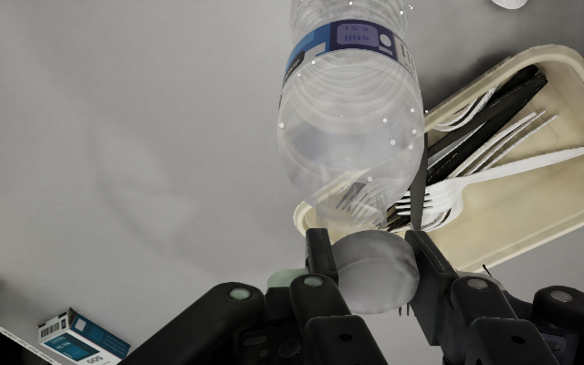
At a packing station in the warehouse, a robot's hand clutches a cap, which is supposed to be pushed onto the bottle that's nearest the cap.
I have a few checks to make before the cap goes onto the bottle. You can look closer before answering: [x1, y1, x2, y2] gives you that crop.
[260, 140, 450, 330]
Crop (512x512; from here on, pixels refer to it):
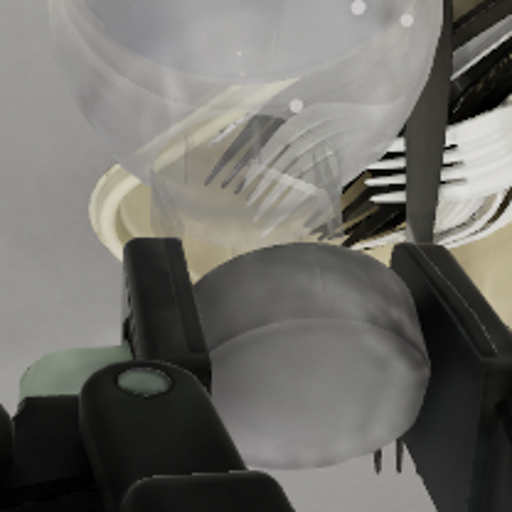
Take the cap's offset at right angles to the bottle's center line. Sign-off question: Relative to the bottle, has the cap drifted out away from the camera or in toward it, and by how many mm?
Out away from the camera, 5.7 mm
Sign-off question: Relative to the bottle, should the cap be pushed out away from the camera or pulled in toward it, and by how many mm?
In toward the camera, 5.7 mm
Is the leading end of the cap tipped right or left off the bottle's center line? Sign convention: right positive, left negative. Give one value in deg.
-5
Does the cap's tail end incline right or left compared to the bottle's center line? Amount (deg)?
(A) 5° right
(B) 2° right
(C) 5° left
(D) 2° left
A
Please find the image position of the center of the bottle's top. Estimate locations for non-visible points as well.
(246, 233)
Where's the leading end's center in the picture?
(291, 321)
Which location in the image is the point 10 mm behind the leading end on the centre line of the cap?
(302, 387)
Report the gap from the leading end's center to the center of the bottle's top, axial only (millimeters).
9.5 mm
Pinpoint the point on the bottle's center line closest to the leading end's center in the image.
(247, 291)
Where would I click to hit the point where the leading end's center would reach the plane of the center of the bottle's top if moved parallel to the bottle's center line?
(288, 263)
